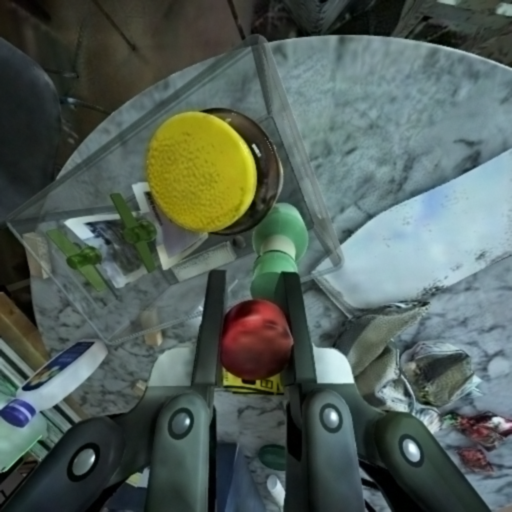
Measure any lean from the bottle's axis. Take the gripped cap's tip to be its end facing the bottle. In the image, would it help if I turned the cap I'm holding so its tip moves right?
Yes
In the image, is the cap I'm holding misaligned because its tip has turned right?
No
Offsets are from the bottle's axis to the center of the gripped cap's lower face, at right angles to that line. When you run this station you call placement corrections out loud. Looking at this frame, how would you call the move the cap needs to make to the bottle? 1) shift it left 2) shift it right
2
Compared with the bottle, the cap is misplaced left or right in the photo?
Left
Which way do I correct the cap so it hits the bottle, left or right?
right
